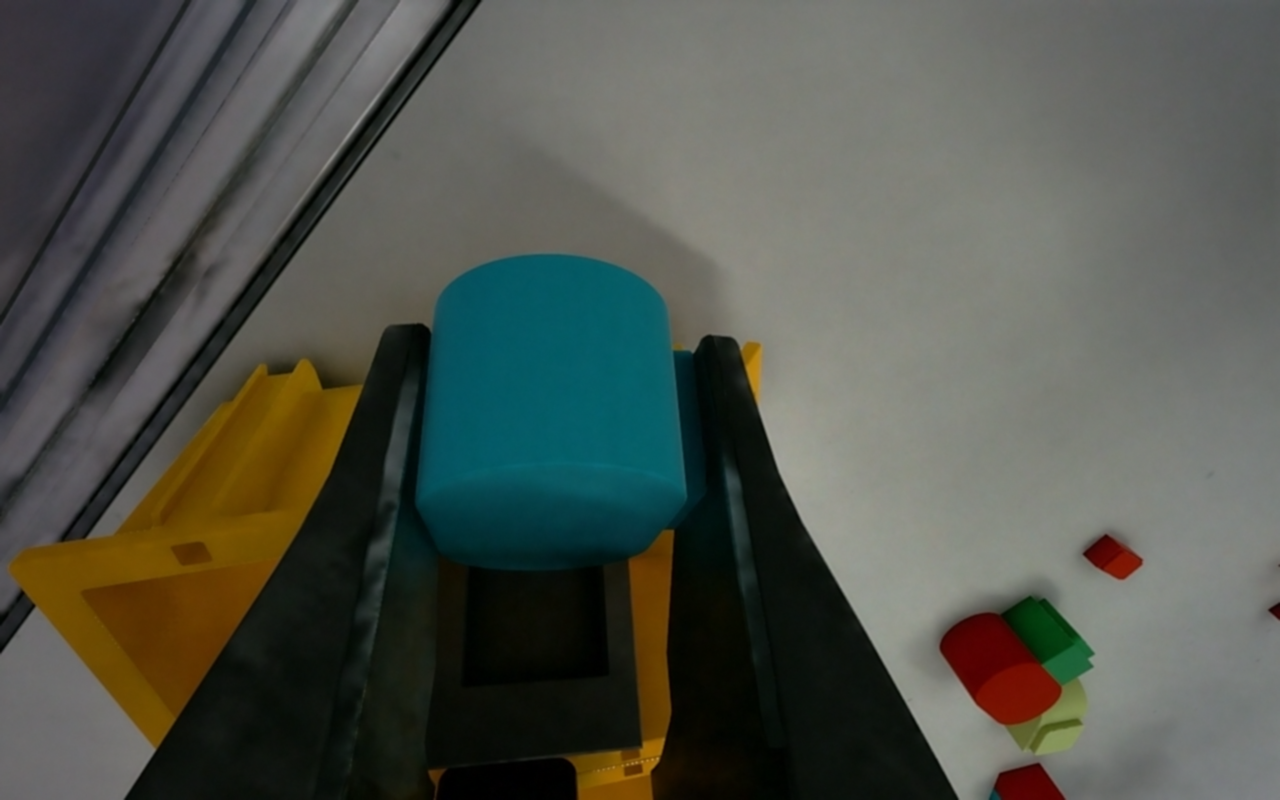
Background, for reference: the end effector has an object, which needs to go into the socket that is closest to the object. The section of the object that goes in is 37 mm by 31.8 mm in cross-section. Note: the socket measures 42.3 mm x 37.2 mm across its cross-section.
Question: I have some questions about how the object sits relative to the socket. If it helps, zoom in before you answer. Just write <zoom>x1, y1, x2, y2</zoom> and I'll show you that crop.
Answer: <zoom>280, 160, 920, 800</zoom>
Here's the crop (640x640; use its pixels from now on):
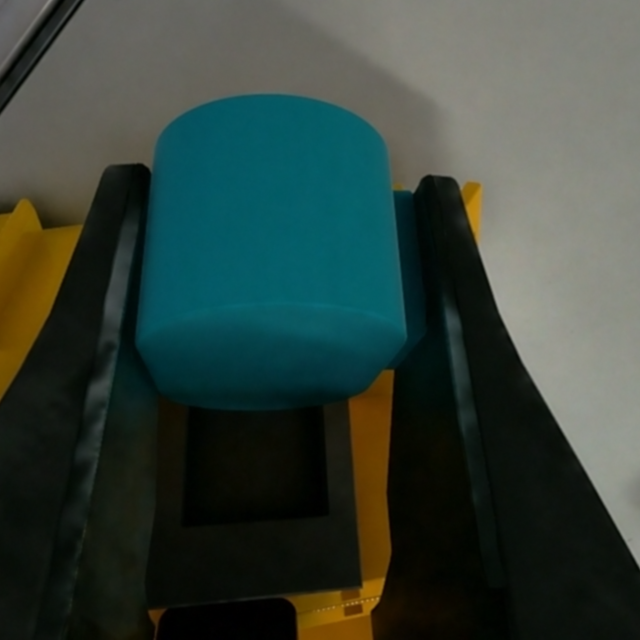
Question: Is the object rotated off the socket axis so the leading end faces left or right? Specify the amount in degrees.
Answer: Right, 1°
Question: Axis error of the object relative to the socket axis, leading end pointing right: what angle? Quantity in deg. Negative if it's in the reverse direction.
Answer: +1
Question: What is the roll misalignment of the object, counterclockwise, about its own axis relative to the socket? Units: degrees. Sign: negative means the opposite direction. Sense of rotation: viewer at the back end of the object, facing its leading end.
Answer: -1
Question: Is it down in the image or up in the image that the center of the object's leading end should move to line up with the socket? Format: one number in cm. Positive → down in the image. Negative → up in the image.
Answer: +1.3
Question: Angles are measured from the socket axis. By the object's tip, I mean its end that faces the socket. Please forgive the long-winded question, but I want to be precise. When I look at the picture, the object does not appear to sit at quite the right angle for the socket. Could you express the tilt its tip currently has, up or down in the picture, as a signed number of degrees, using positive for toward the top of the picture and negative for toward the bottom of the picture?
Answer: +3°
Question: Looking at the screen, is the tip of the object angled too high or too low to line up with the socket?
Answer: Too high
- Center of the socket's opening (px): (256,454)
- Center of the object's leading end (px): (264,337)
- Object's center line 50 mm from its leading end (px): (276,237)
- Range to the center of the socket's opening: 20.1 cm
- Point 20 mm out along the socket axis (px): (259,440)
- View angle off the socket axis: 10°
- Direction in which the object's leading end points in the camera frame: [-0.17, 0.44, 0.88]
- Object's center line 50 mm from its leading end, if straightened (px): (281,224)
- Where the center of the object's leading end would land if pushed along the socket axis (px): (254,410)
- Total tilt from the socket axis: 3°
